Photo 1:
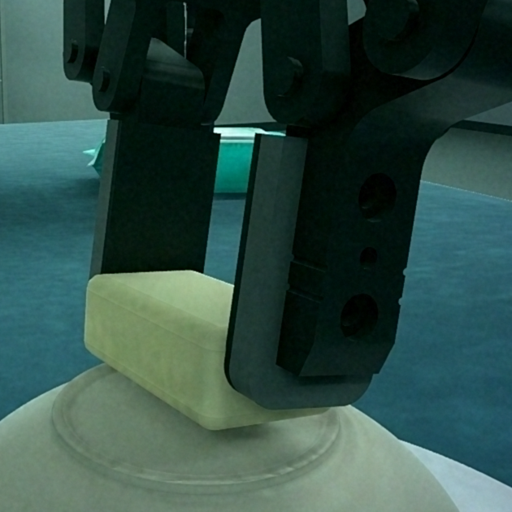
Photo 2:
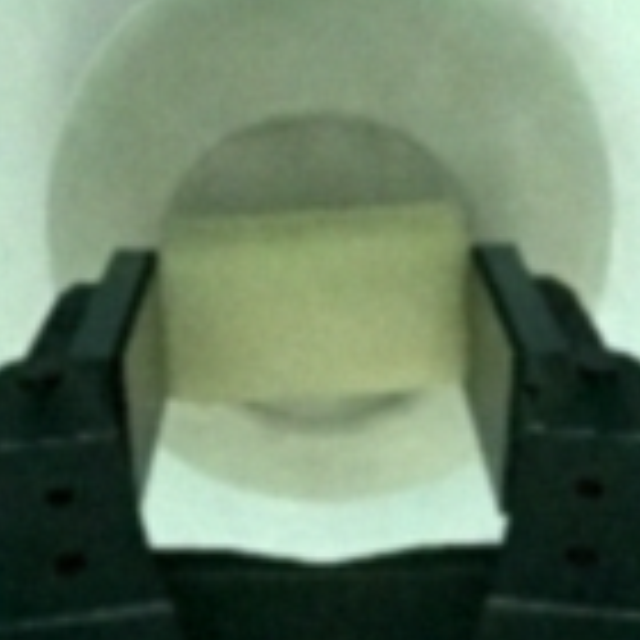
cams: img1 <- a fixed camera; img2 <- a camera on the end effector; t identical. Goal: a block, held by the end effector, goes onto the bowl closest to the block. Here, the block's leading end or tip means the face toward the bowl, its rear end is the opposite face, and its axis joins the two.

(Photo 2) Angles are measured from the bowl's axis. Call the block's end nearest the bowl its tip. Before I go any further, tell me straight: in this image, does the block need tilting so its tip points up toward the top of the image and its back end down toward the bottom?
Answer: No
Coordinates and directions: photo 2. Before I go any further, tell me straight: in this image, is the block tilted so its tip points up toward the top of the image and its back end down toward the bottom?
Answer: Yes
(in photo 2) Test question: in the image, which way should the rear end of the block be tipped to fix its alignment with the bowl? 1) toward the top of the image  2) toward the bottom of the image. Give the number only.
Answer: 1
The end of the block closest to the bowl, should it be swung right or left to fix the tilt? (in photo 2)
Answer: It should be swung right.
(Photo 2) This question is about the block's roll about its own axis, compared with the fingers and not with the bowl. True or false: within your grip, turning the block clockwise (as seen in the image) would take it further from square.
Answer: False
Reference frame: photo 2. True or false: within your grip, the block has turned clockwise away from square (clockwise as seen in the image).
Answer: False
